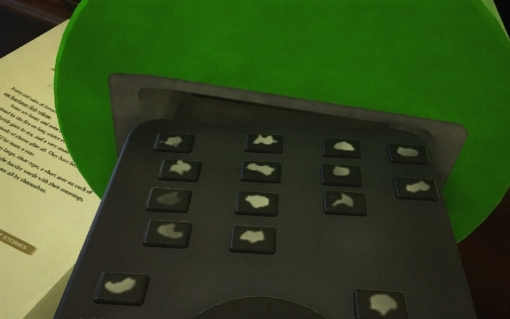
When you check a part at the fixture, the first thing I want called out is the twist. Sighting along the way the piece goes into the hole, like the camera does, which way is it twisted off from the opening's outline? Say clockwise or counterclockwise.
counterclockwise
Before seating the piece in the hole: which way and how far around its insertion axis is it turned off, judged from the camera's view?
counterclockwise 5°
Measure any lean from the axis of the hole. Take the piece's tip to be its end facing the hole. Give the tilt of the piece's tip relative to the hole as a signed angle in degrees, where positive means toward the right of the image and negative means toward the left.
-4°
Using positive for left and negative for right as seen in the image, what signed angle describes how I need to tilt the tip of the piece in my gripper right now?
-4°
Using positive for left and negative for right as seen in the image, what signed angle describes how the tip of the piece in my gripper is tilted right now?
4°
